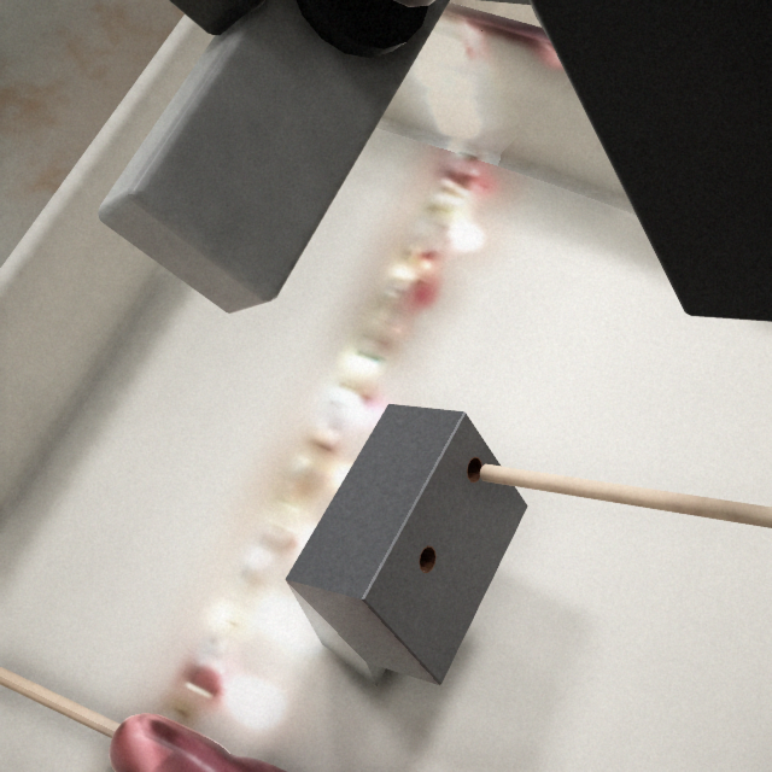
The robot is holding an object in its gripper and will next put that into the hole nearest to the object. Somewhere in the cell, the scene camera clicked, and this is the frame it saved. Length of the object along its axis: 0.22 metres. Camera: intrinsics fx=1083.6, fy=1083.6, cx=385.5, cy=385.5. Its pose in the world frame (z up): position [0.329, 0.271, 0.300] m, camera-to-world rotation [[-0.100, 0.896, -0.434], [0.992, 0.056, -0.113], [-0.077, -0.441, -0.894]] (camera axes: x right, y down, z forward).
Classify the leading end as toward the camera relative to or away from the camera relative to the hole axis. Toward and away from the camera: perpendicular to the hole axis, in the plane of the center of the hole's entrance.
Away

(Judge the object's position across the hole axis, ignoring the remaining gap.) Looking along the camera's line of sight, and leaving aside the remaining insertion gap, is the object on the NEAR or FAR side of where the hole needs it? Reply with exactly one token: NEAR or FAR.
FAR

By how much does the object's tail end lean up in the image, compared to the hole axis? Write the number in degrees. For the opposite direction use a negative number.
-1

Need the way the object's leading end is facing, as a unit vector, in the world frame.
[-0.27, -0.84, -0.48]

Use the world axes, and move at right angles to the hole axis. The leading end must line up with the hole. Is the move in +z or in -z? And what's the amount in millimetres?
2 mm +z

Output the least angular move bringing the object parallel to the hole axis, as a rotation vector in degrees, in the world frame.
[1, 0, 0]

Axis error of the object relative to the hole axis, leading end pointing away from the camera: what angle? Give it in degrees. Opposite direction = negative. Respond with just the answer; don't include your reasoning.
-1

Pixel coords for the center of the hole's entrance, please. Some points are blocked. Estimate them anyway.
(474, 469)

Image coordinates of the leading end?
(483, 472)

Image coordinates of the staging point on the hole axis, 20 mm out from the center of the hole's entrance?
(547, 480)

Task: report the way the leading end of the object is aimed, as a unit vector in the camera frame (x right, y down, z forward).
[-0.76, -0.08, 0.64]

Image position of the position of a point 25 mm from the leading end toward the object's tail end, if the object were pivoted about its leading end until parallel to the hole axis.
(576, 486)

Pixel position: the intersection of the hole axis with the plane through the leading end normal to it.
(478, 470)

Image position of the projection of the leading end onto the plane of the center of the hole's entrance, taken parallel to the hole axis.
(479, 471)
